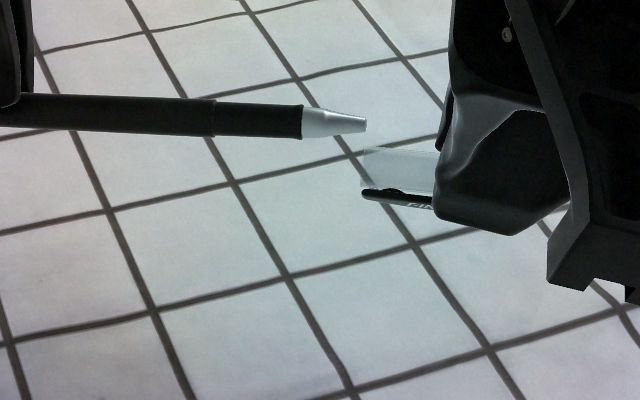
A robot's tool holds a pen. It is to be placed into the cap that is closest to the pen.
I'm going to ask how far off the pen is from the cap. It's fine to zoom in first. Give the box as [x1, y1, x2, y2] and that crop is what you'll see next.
[220, 20, 440, 240]
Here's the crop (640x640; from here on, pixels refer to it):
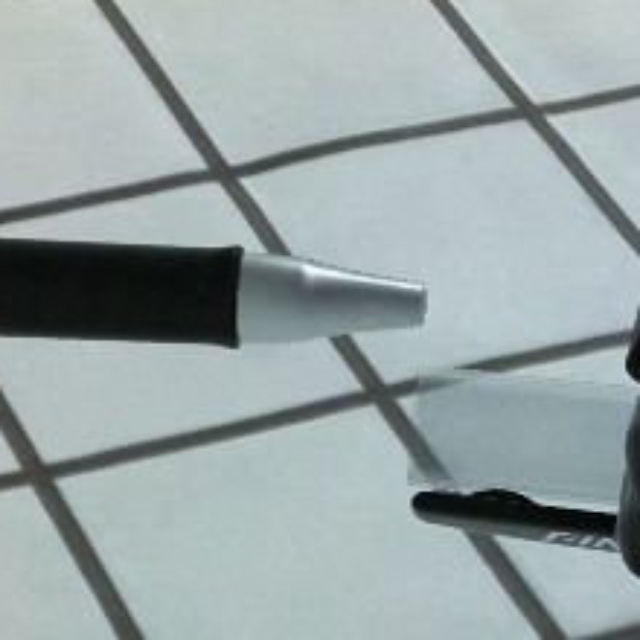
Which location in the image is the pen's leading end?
(426, 305)
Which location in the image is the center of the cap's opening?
(414, 425)
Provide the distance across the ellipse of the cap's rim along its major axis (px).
112 px
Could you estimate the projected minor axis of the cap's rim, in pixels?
6 px
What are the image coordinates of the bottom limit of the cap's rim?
(408, 481)
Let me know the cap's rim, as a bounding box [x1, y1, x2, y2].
[407, 369, 420, 481]
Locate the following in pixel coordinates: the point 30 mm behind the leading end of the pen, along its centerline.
(65, 290)
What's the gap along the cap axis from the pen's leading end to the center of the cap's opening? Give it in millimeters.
0.4 mm
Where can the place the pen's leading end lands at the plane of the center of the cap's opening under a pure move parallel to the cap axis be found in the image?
(431, 305)
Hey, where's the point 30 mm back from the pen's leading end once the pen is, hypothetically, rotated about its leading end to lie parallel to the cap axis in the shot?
(67, 271)
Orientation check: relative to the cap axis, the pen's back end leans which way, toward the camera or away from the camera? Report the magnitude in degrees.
0 degrees
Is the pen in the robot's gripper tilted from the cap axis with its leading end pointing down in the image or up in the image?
Up
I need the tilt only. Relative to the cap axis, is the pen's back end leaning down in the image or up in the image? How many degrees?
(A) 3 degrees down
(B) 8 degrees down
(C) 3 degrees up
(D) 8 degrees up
A
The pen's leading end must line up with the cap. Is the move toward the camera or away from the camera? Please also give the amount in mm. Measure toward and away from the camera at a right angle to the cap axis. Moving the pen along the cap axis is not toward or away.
Unclear from this view: somewhere between 18.0 mm toward and 0.0 mm. I'd look again from closer, or from another side.
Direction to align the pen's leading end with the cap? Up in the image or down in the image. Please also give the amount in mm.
Down, 9.8 mm
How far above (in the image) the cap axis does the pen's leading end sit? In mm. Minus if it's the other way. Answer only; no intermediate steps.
9.8
